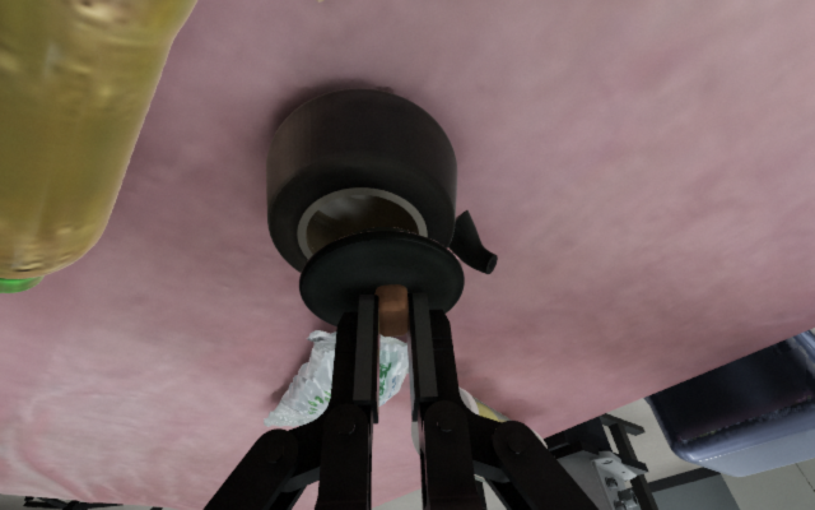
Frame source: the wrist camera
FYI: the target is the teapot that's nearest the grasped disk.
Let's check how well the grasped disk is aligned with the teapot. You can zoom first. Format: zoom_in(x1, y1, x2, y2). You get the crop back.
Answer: zoom_in(200, 80, 520, 400)
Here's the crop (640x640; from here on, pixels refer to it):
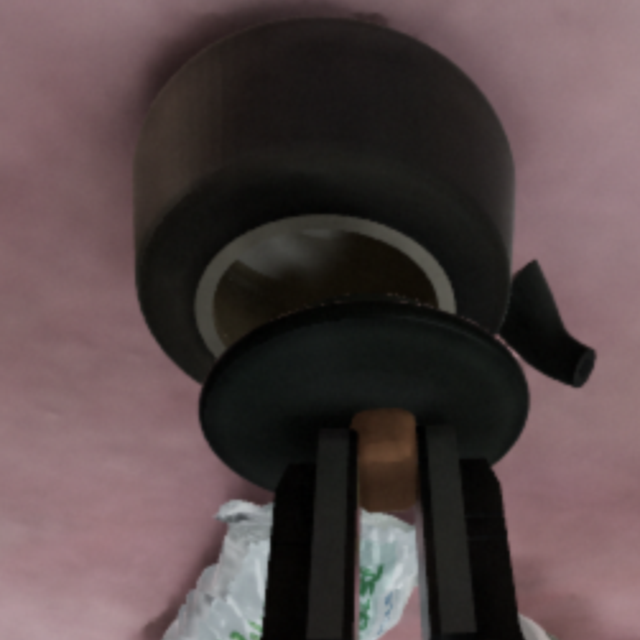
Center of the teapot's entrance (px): x=326, y=319
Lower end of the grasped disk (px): x=364, y=368
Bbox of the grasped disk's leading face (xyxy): [255, 291, 472, 431]
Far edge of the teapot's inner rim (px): x=329, y=392
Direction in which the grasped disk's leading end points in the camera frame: [-0.07, -0.76, 0.65]
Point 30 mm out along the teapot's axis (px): x=325, y=424
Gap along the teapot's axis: 26 mm
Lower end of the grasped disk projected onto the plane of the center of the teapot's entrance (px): x=362, y=277
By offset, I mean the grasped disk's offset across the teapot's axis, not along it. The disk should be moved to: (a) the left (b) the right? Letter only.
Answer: a
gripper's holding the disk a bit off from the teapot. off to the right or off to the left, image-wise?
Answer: to the right
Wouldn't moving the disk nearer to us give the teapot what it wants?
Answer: No
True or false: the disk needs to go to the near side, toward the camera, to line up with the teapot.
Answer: False
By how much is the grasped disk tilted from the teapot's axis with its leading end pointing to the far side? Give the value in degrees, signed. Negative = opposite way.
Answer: -2.7
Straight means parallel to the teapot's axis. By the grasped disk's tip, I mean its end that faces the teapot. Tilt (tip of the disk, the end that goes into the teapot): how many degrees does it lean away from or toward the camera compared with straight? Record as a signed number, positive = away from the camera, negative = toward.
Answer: -2.7°
